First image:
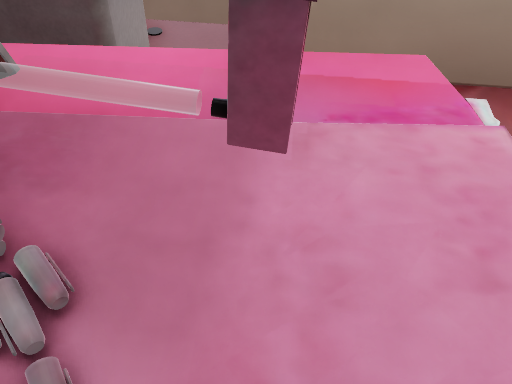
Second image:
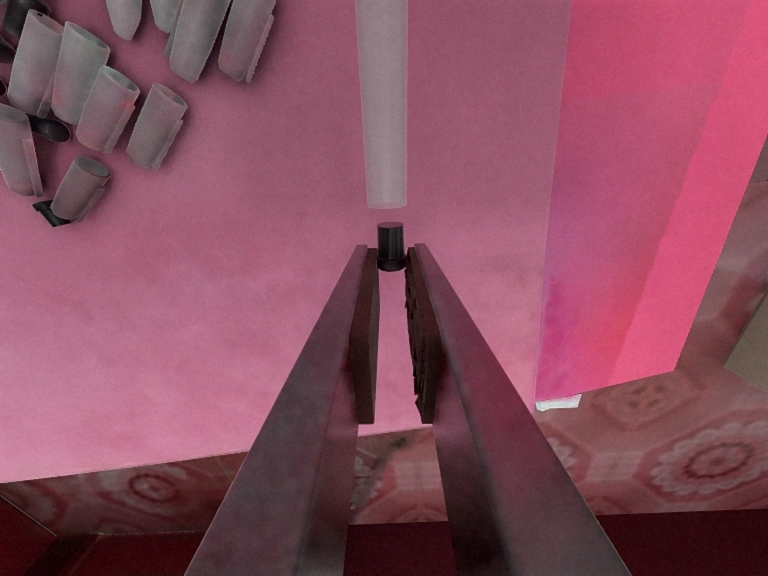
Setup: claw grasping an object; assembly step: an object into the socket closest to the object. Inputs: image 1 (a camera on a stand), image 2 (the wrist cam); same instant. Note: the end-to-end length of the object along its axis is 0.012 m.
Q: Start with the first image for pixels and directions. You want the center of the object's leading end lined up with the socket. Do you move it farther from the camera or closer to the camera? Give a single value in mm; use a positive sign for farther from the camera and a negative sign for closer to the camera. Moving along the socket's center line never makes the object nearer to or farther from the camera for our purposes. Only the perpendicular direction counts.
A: -1.4

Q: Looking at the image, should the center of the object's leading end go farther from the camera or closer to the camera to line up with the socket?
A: Closer
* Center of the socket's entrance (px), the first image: (199, 102)
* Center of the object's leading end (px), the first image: (212, 107)
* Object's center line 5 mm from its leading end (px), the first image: (225, 108)
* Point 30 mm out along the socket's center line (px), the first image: (278, 114)
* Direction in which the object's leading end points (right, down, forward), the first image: [-0.99, -0.14, 0.07]
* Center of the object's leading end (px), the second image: (390, 224)
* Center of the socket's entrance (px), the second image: (386, 205)
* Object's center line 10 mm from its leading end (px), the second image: (391, 260)
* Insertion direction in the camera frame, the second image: [-0.04, -0.89, -0.46]
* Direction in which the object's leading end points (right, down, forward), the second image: [-0.05, -0.89, -0.45]
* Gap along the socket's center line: 5.0 mm
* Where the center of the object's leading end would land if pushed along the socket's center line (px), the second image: (389, 204)
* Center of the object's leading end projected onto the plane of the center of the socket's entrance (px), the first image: (199, 105)
